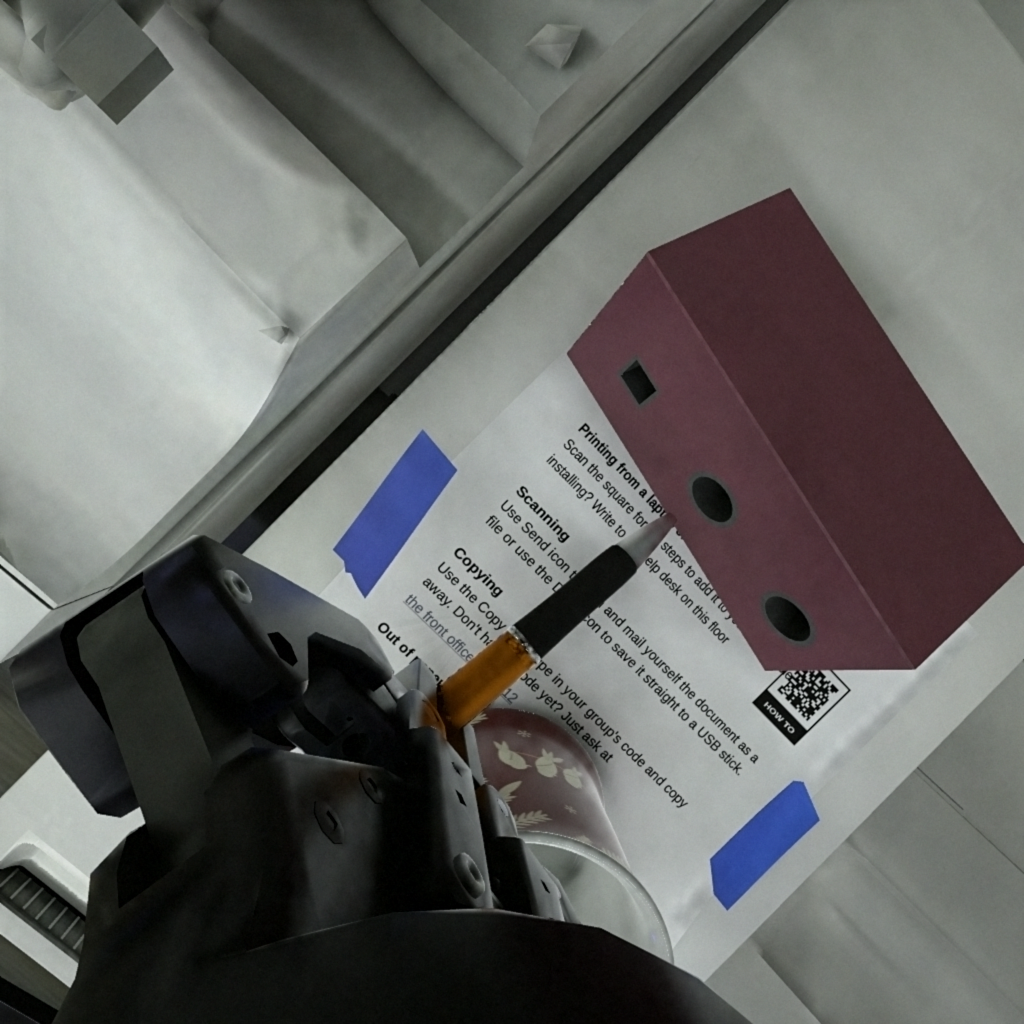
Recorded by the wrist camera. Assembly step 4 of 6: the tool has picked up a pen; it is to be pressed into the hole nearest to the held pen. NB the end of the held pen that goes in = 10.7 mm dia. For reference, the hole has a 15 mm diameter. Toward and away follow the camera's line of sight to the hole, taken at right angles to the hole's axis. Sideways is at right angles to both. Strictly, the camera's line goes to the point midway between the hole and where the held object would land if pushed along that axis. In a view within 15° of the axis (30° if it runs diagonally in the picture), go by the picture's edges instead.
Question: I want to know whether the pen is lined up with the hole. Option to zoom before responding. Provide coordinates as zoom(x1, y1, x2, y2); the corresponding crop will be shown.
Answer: zoom(580, 440, 780, 640)
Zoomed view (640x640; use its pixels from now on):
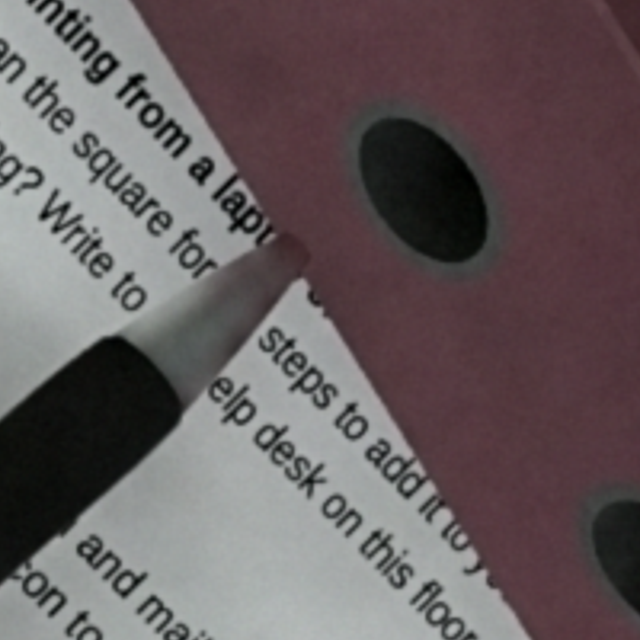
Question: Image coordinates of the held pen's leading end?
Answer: (296, 246)
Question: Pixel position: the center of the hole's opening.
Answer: (421, 190)
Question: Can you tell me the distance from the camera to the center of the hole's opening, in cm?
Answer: 20.0 cm
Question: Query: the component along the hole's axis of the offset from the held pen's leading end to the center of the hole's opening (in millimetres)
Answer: 14.5 mm
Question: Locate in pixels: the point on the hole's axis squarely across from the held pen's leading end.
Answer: (307, 267)
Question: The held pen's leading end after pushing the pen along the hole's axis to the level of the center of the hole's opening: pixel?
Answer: (411, 170)
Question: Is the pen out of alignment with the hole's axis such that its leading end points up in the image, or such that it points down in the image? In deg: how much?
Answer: up, 6.5°
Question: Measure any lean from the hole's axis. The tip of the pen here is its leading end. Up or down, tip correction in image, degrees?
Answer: Down 6.5°
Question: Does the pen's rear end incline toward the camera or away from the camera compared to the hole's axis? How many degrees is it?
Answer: away, 11.8°
